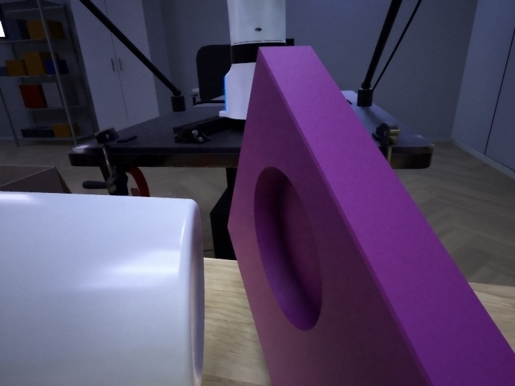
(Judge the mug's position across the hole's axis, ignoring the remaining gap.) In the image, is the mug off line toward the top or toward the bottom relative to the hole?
Toward the bottom

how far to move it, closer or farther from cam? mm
farther, 11 mm

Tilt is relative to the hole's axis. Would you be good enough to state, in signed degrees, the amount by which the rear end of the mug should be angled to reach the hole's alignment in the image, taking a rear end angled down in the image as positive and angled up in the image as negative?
+10°

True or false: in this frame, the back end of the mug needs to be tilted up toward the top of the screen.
False

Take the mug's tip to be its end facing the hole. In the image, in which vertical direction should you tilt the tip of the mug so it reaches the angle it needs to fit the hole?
Up

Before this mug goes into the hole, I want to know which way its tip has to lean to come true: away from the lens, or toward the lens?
Away from the lens

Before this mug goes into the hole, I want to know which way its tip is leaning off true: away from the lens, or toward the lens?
Toward the lens

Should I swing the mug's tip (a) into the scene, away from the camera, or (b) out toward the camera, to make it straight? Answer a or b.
a
